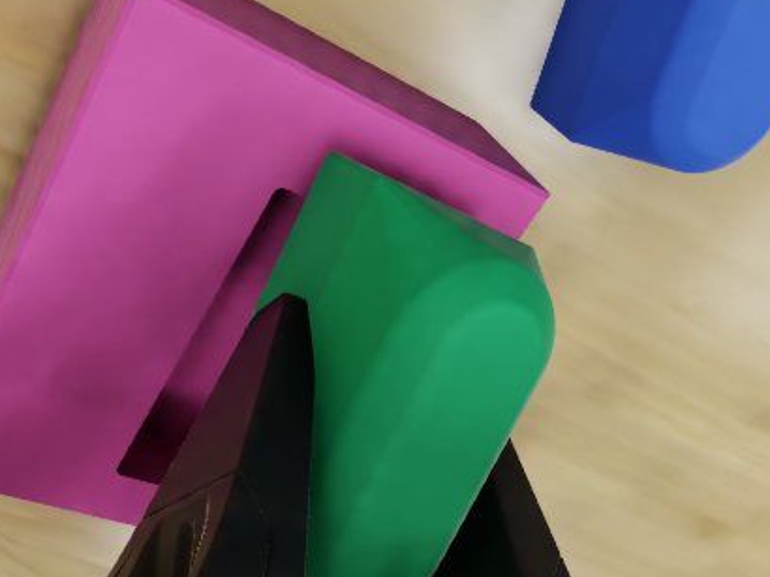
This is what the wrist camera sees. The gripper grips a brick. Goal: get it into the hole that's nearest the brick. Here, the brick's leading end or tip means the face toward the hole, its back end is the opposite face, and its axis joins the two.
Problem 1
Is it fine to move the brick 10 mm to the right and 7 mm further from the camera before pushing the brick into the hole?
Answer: No. That move goes the wrong way. Swing the brick's back end 12 degrees to the left and 8 degrees further from the camera, pivoting on its leading end. Shift the brick 10 mm to the left and 7 mm further from the camera. Then push it straight in.

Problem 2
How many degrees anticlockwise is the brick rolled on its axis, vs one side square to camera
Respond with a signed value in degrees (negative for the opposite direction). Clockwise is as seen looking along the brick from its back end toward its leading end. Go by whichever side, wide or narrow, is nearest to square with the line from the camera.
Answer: 22

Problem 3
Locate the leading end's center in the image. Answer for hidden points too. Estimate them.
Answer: [323, 353]

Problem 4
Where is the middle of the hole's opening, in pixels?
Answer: [270, 369]

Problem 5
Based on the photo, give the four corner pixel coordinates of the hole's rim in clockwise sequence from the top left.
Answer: [277, 185], [439, 257], [265, 513], [113, 473]

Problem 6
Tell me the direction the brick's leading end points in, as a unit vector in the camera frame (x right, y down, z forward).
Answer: [-0.36, -0.37, 0.86]

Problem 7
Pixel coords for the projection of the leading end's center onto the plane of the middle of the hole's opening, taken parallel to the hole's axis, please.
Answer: [311, 324]

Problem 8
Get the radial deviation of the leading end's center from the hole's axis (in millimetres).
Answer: 12 mm
